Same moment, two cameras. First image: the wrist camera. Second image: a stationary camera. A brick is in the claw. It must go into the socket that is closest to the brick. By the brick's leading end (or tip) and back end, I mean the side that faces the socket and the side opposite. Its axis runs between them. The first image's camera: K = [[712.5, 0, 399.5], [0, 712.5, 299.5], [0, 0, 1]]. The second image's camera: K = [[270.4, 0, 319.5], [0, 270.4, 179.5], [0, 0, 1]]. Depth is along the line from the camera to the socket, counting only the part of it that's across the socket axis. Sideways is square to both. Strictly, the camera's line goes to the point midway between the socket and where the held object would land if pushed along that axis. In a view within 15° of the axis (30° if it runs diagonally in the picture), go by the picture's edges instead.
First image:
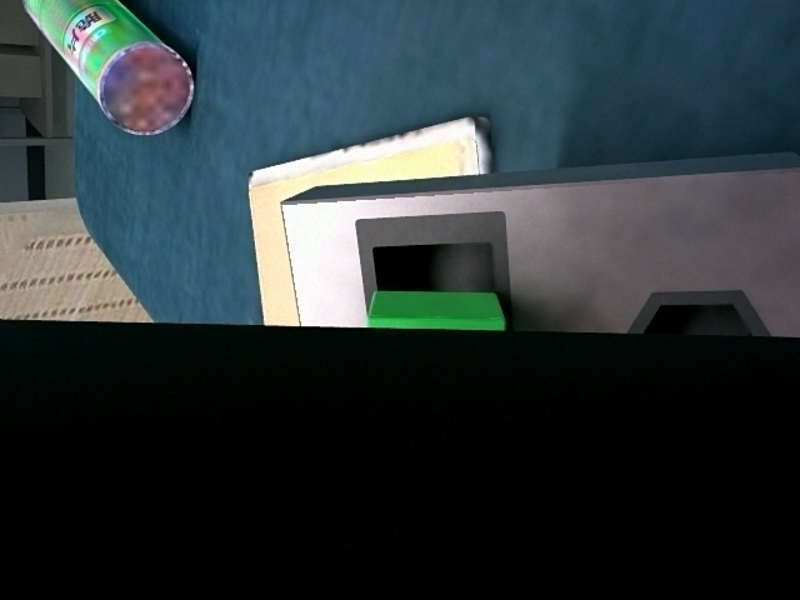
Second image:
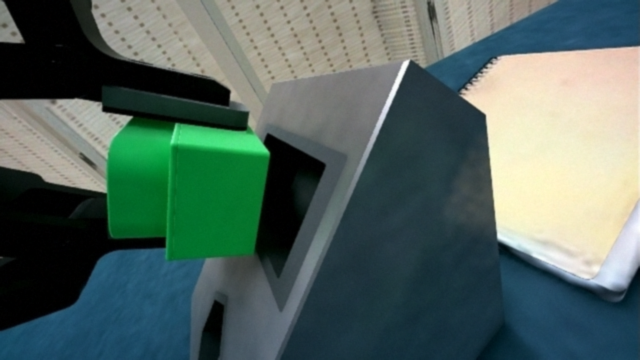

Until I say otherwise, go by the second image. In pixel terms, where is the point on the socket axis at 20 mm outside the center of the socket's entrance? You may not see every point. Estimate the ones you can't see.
[214, 169]
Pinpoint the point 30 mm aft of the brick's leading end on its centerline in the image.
[150, 161]
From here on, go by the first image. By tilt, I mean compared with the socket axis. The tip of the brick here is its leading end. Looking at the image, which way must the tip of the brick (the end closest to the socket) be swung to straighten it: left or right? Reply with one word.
right
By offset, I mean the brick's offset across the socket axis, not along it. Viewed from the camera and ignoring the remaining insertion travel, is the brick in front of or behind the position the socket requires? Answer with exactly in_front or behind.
behind
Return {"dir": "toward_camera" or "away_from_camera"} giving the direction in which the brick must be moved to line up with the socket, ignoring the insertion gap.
{"dir": "toward_camera"}
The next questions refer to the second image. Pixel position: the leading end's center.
[243, 168]
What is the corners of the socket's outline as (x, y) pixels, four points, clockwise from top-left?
[267, 132], [326, 164], [278, 280], [242, 198]
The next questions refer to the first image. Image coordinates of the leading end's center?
[432, 404]
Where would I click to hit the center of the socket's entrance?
[441, 357]
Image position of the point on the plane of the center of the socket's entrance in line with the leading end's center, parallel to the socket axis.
[439, 390]
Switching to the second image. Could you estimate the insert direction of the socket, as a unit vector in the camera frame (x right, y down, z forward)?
[0.83, 0.29, 0.47]
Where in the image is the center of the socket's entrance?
[271, 186]
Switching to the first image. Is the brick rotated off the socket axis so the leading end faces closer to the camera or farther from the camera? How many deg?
farther, 8°
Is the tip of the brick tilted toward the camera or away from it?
away
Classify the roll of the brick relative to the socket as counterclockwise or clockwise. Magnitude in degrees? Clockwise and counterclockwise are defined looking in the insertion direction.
clockwise, 7°
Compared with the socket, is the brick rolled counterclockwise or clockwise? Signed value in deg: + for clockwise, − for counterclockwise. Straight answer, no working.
7
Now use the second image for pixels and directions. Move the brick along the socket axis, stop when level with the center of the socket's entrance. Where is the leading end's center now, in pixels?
[266, 175]
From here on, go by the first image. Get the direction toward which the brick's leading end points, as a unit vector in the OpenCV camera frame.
[0.03, -0.28, 0.96]
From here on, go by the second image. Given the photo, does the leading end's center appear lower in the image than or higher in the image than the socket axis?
higher
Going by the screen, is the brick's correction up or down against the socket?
The correction is down on the screen.
